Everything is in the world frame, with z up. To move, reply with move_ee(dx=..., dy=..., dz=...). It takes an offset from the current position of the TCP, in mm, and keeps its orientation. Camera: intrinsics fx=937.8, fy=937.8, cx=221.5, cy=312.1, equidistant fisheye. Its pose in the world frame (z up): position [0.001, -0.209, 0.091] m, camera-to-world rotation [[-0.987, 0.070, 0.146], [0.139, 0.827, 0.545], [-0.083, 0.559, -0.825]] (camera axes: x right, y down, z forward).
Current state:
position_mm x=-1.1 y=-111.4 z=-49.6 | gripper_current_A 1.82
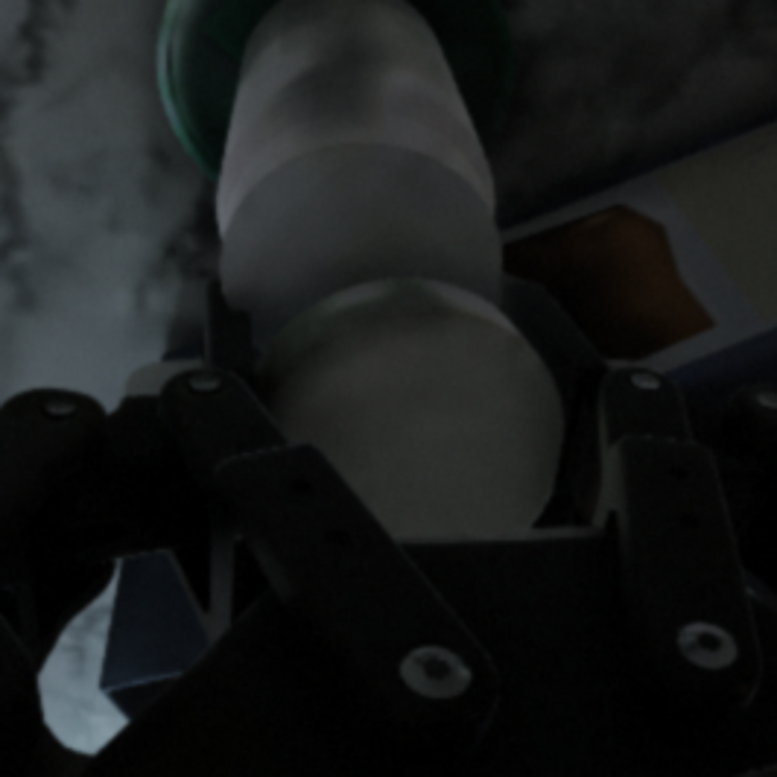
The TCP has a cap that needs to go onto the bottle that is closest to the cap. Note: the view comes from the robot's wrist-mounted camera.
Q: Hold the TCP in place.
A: move_ee(dx=0.0, dy=0.0, dz=0.0)
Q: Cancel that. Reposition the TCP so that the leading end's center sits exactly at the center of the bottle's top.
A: move_ee(dx=3.5, dy=-23.7, dz=-8.1)
